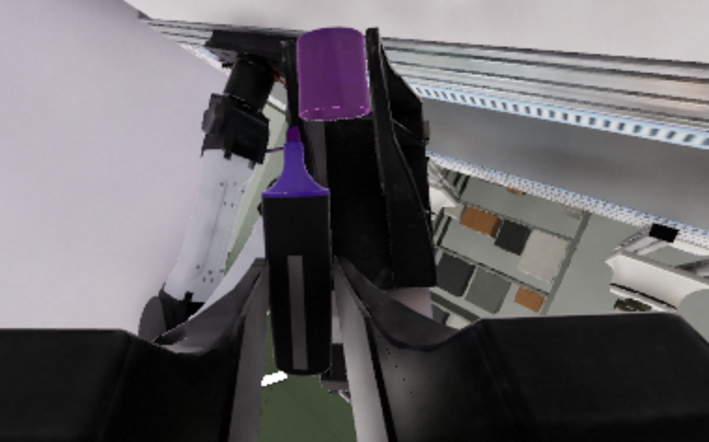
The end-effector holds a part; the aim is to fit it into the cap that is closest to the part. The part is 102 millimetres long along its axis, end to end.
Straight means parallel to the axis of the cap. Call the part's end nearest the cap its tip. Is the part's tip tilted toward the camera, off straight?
Yes.

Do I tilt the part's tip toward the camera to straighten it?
No.

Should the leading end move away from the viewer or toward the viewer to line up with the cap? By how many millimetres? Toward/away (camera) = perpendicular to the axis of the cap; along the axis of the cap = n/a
Can't tell exactly from this view: somewhere between 11.0 mm toward and 1.0 mm toward. I'd look again from closer, or from another side.

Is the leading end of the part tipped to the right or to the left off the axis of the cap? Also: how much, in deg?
Right, 0.7°

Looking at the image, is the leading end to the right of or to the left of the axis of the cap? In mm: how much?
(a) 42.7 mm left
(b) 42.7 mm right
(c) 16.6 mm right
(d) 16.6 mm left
d

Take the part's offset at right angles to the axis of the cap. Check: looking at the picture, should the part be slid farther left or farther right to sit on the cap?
Farther right

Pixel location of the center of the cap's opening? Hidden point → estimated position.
x=334, y=113

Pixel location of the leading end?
x=292, y=125

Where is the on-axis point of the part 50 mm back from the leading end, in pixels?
x=297, y=249

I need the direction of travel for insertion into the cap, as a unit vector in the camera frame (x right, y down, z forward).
[-0.05, -0.99, 0.09]

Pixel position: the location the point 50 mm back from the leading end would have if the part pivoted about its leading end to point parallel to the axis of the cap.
x=298, y=252

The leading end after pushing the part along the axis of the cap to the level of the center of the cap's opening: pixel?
x=292, y=120

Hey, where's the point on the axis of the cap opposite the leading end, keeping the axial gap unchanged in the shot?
x=334, y=119
